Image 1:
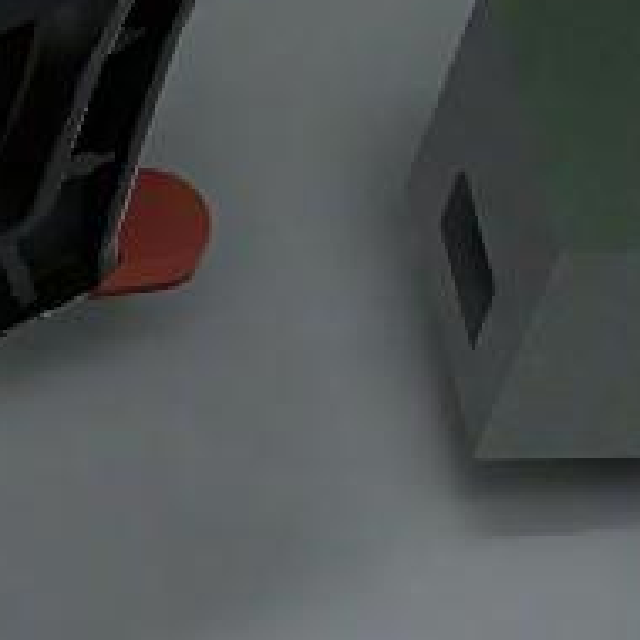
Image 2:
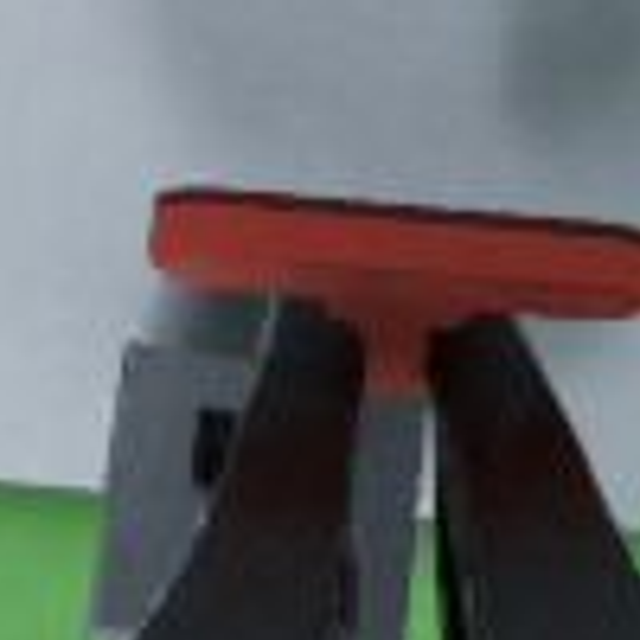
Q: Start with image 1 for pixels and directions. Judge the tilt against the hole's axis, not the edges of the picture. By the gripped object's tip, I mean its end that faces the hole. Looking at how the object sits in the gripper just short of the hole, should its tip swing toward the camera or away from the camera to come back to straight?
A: Its tip should swing 9° toward the camera.
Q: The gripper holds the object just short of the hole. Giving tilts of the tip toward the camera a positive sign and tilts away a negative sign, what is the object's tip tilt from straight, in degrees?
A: -9°
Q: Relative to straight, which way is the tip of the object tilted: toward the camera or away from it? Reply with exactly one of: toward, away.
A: away
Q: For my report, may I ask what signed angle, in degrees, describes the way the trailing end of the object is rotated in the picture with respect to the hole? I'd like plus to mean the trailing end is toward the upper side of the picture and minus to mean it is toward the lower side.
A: -6°
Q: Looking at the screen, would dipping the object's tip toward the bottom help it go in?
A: Yes
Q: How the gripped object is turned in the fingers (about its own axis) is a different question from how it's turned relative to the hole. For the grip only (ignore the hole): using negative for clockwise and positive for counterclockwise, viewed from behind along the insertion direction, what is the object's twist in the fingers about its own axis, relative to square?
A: -5°
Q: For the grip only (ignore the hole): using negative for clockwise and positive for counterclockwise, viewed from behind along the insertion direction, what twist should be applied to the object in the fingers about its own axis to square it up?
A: 5°
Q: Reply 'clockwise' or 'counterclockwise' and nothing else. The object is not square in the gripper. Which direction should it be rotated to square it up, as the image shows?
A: counterclockwise
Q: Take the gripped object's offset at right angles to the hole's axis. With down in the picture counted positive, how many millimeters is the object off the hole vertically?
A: -3 mm
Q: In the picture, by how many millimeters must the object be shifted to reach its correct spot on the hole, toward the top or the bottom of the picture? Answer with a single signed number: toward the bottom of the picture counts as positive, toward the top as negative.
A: +3 mm
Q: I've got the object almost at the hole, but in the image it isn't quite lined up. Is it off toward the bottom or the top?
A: top
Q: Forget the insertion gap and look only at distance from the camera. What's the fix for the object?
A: Move it toward the camera.
